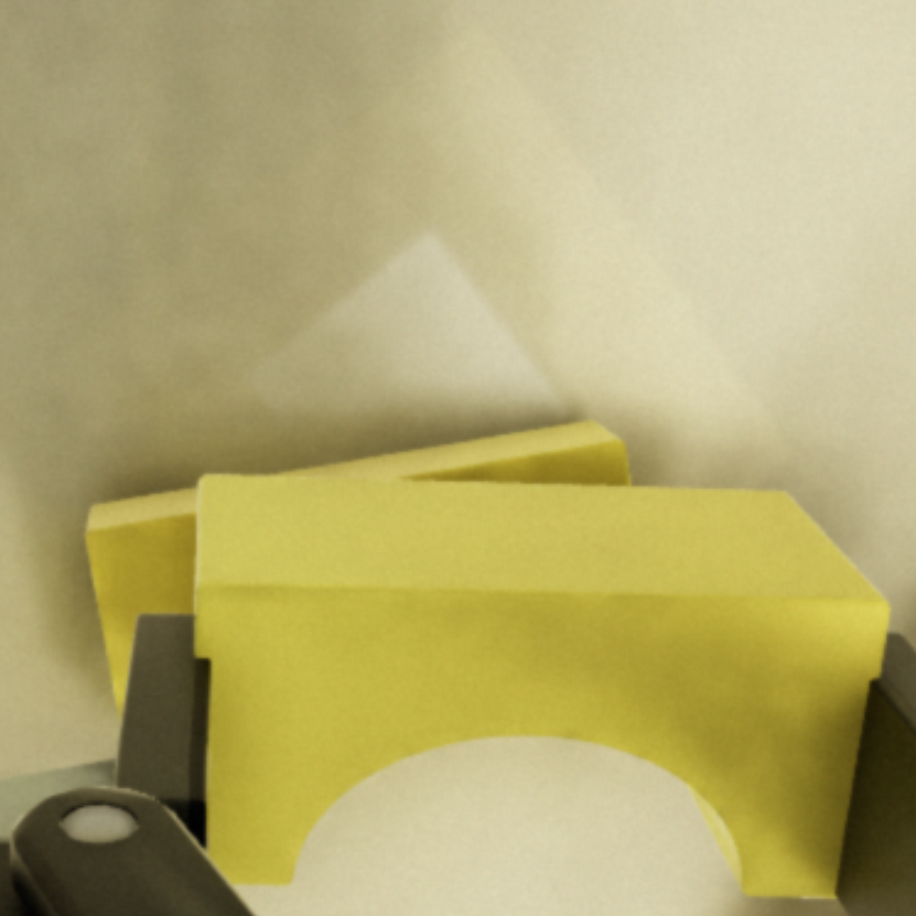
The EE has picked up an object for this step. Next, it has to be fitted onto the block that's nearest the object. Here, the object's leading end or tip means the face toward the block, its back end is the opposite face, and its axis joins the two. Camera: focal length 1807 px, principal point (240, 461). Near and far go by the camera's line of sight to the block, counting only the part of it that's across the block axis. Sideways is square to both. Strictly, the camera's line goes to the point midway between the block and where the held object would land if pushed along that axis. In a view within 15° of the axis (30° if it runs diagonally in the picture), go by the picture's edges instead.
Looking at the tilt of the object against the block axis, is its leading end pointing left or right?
Right
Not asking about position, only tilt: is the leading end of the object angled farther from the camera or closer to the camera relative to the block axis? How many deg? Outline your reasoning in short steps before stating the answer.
If it were straight, the object would be seen about 18° from end-on
It's seen about 25° from end-on
Its back end leans 25 - 18 = 7° farther from the camera, so its leading end points closer to the camera
Answer: Closer, 7°
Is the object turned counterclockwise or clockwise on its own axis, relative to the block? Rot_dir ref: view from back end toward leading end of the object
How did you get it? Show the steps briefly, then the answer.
Across its leading end, its midline runs from (194, 607) to (770, 622)
Matched to the block, that would run from (198, 659) to (771, 570)
So it's rolled about 11° clockwise
Answer: Clockwise
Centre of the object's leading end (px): (483, 615)
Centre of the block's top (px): (375, 614)
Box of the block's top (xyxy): [80, 436, 661, 788]
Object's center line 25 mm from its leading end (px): (524, 725)
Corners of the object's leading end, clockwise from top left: (198, 472), (788, 489), (752, 749), (190, 735)
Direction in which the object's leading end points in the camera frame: [-0.02, -0.31, 0.95]
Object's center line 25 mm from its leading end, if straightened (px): (531, 690)
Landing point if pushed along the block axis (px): (464, 586)
